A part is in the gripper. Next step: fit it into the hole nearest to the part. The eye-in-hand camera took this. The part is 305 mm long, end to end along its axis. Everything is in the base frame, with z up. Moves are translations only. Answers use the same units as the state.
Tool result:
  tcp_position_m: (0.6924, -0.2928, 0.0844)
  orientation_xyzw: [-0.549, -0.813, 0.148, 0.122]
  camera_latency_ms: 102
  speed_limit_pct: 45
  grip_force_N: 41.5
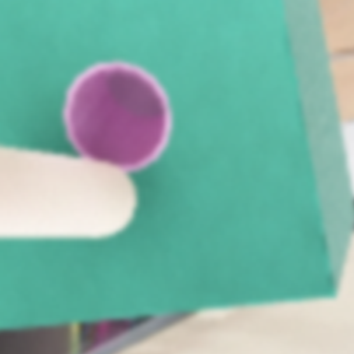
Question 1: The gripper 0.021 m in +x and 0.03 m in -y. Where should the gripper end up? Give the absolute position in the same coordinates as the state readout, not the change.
(0.7134, -0.3228, 0.0844)
